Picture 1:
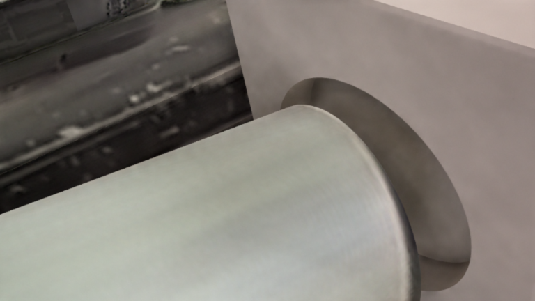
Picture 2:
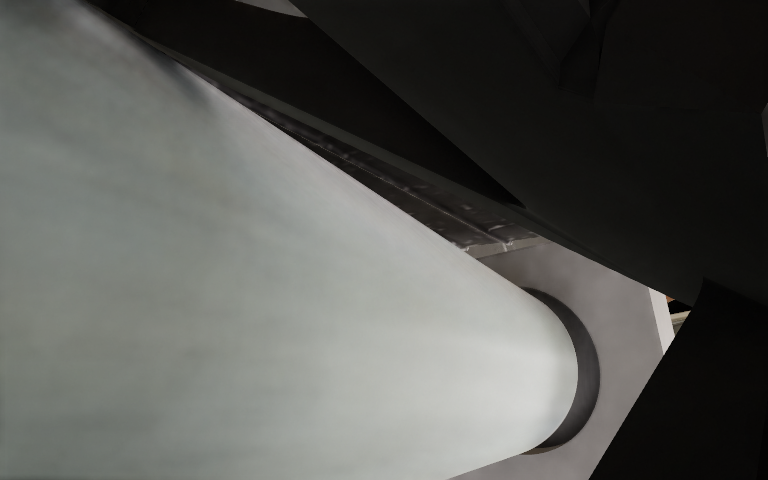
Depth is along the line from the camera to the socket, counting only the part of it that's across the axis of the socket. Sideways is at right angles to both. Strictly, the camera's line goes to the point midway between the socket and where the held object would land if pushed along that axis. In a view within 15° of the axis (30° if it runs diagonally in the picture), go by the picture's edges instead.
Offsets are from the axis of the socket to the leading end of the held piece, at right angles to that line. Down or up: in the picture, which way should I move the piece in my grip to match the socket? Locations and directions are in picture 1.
up
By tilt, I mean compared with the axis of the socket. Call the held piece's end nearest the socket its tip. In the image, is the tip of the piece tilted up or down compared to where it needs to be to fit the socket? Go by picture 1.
down
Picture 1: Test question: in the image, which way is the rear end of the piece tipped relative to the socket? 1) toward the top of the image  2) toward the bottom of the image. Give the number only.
1
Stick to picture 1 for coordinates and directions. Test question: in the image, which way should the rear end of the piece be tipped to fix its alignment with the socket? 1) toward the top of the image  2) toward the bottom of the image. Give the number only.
2
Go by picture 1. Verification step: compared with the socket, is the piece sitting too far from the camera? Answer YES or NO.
YES
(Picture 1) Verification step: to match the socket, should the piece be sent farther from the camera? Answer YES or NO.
NO
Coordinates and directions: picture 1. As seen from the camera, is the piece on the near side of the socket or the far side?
far
